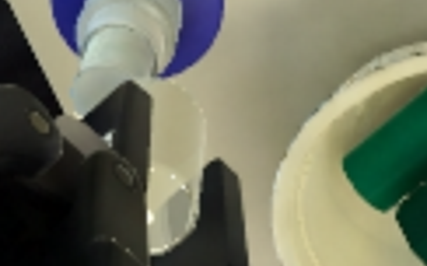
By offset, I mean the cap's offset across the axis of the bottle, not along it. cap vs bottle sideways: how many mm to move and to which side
11.7 mm, left
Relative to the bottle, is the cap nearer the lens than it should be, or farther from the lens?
Farther
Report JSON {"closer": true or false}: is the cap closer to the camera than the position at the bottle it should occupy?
{"closer": false}
